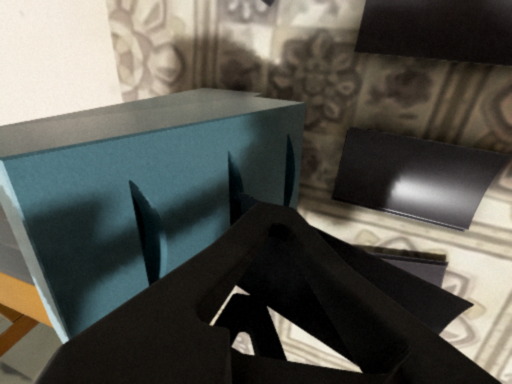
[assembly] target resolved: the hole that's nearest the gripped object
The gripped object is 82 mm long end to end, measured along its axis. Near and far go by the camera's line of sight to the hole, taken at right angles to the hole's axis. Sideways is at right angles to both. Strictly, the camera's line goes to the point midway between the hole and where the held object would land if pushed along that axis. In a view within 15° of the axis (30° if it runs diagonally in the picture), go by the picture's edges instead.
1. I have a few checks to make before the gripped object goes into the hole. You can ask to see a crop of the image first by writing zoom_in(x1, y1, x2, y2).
zoom_in(130, 100, 370, 340)
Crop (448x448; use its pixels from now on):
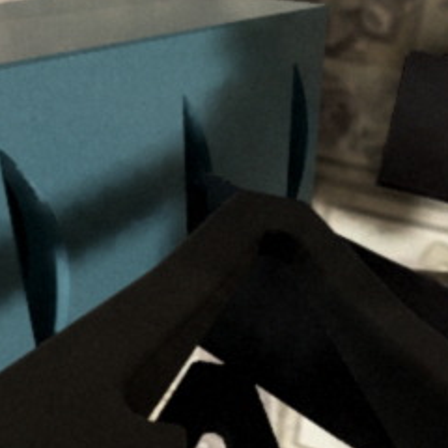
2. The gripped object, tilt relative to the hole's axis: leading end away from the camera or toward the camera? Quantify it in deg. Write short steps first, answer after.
Leading end at (198, 253)
30 mm back along its center line: (308, 316)
If it were straight, that would be at (301, 308)
The difference has a component of 11.7 px away from the camera
At about 1.94 px/mm, that's 11.7 / 1.94 = 6.0 mm
Its back end leans asin(6.0 / 30) = 12° that way, so its leading end points toward the camera
=> 12° toward
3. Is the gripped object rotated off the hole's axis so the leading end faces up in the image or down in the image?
up
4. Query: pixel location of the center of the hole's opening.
(200, 195)
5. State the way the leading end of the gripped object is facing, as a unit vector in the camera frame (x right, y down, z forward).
[-0.82, -0.39, 0.42]
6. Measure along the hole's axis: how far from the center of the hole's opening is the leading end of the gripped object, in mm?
5.6 mm
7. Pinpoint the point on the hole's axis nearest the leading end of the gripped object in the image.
(216, 202)
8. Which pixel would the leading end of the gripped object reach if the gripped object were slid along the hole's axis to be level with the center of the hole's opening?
(182, 245)
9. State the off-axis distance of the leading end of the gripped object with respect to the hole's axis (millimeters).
13.1
